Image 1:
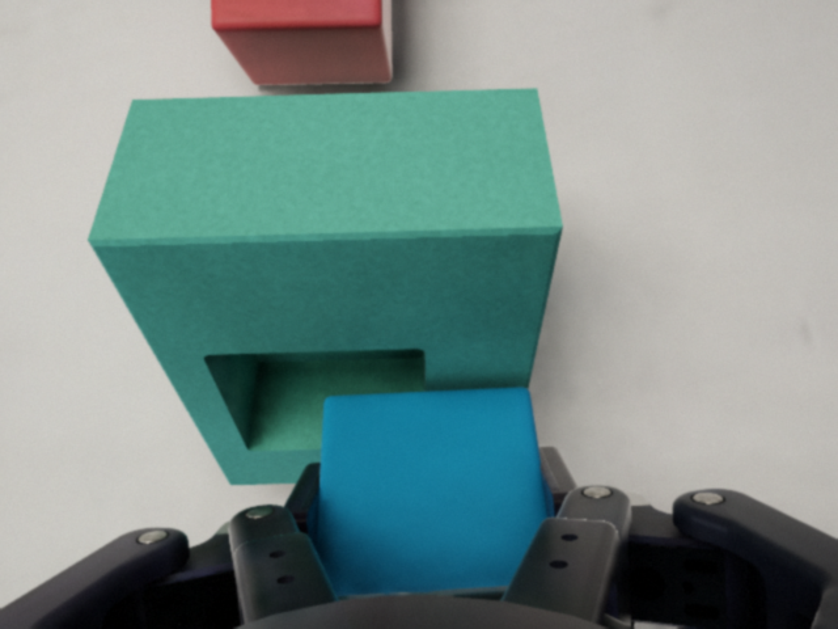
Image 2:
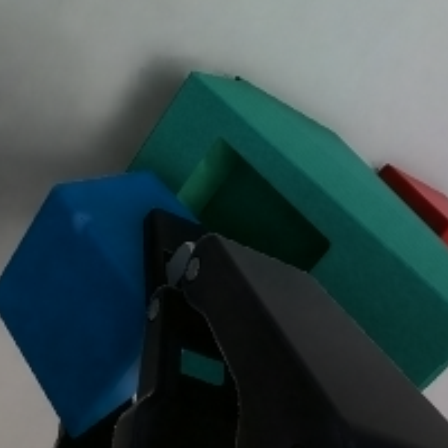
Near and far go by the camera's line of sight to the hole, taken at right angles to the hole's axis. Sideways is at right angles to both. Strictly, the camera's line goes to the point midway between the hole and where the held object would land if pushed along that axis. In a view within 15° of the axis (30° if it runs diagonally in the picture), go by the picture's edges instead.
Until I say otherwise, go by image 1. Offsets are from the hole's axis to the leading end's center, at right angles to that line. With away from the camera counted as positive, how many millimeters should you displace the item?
-11.2 mm
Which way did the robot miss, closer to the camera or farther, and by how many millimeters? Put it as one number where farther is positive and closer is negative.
+11.2 mm
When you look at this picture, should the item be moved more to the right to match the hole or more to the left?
left
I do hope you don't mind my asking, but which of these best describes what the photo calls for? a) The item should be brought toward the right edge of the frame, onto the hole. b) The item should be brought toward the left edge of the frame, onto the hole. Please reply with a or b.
b
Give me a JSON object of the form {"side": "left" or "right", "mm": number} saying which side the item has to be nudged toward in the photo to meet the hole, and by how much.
{"side": "left", "mm": 26.6}
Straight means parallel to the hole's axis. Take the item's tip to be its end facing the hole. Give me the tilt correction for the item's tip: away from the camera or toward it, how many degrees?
Toward the camera, 3.6°
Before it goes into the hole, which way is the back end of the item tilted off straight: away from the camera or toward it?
The back end is tilted 3.6° toward the camera.
